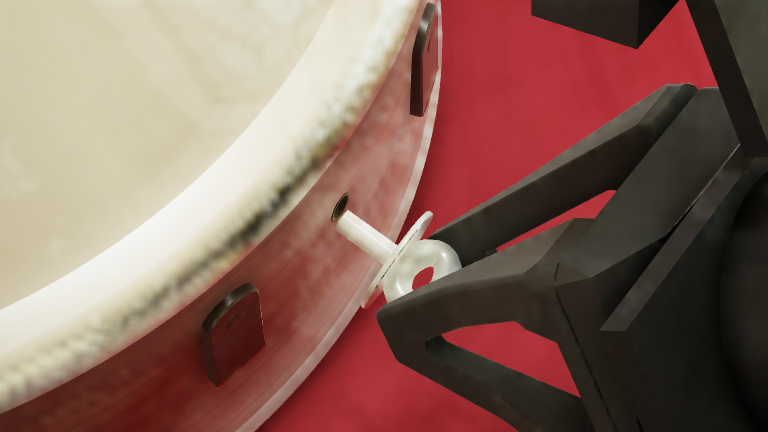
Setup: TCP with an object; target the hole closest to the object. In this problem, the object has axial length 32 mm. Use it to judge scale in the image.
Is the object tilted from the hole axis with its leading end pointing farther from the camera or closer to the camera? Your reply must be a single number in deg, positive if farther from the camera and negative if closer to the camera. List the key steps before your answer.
If it were straight, the object would be seen about 75° from end-on
It's seen about 84° from end-on
Its rear end leans 84 - 75 = 9° farther from the camera, so its leading end points closer to the camera
Answer: -9
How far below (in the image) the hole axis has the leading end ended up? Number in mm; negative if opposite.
2.5
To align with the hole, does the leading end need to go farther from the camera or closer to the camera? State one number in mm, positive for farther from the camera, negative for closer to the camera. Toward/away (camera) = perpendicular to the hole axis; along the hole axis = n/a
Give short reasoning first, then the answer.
Leading end at (341, 219), hole at (341, 207)
Gap along the axis ≈ 2.7 mm
Pushed straight in, it lands at (331, 214)
Its miss has a component of 5.8 px closer to the camera
Scale that way ≈ 1.13 px/mm
Offset = 5.8 / 1.13 = 5.1 mm
Answer: 5.1
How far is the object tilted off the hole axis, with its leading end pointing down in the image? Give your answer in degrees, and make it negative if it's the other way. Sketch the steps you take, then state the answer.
Leading end at (341, 219)
20 mm back along its center line: (411, 270)
If it were straight, that would be at (415, 259)
The difference has a component of 11.8 px down in the image
At about 4.33 px/mm, that's 11.8 / 4.33 = 2.7 mm
Its rear end leans asin(2.7 / 20) = 8° that way, so its leading end points up in the image
Answer: -8
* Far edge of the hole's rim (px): (344, 209)
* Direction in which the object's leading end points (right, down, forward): [-0.81, -0.58, 0.09]
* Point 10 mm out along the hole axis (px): (377, 227)
